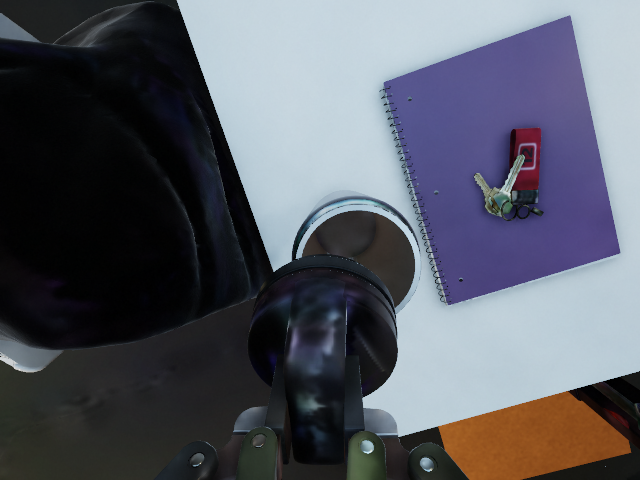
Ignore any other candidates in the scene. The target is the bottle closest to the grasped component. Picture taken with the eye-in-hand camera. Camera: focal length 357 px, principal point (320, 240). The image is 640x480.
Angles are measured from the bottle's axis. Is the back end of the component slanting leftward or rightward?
It slants leftward.
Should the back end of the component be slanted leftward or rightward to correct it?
It should be slanted rightward.
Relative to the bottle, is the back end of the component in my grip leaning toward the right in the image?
No
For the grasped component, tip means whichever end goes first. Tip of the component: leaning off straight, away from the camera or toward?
Toward
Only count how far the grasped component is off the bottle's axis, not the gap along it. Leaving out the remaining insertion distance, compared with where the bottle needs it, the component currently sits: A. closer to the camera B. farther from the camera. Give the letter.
B
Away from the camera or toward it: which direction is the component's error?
Away from the camera.
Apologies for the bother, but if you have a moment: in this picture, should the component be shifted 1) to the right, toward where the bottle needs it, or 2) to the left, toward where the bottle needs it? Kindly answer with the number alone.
1
